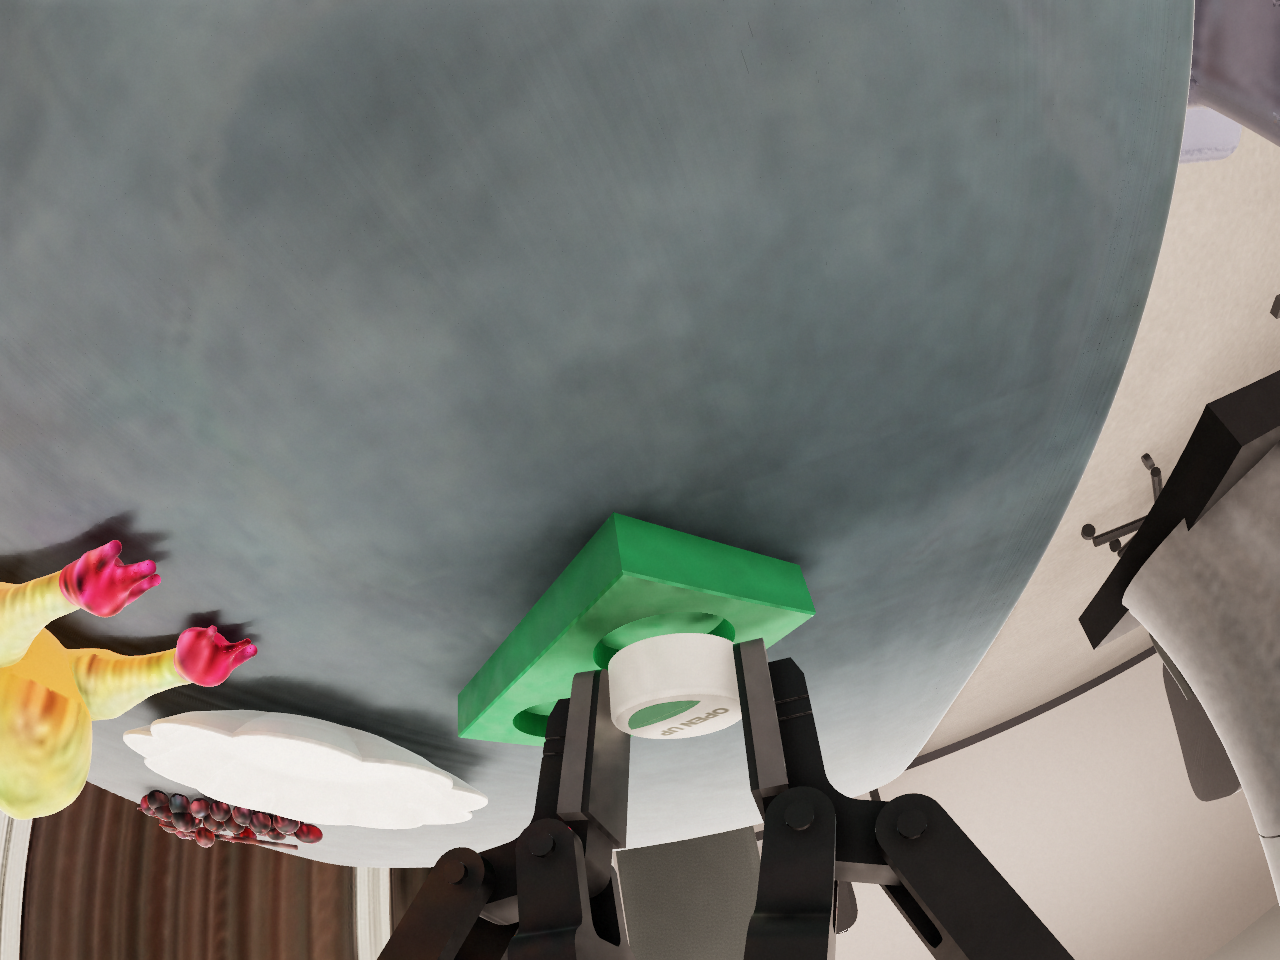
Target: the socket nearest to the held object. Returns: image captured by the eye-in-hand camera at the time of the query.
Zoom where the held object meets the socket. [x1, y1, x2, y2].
[470, 480, 800, 810]
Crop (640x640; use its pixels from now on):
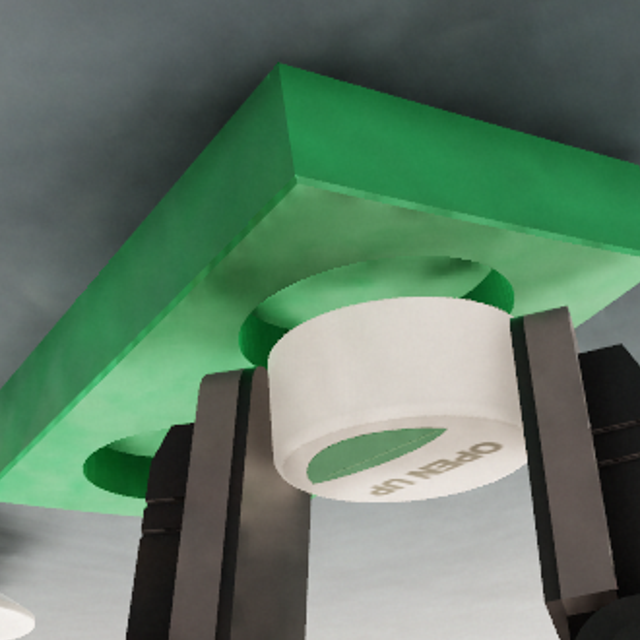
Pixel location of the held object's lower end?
(398, 357)
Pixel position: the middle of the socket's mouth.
(377, 326)
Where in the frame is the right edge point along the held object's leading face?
(527, 340)
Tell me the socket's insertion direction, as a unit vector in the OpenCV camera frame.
[-0.14, -0.73, 0.67]
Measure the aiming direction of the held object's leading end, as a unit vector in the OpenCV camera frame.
[-0.06, -0.73, 0.68]
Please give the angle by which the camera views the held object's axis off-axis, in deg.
65°
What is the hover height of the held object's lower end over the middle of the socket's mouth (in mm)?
8.9 mm
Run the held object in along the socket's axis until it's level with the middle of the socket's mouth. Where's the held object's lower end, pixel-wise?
(386, 293)
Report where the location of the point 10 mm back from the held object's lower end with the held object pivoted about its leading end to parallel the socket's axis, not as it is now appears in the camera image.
(413, 432)
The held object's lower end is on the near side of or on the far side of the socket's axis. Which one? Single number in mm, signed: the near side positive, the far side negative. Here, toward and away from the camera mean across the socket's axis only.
+9.0
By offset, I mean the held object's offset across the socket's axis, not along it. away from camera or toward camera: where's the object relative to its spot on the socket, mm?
toward camera, 9.0 mm
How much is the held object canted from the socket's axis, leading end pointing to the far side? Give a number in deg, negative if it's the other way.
+1
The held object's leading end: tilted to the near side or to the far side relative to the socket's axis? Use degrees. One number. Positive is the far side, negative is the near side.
+1
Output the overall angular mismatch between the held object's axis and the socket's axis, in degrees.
5°
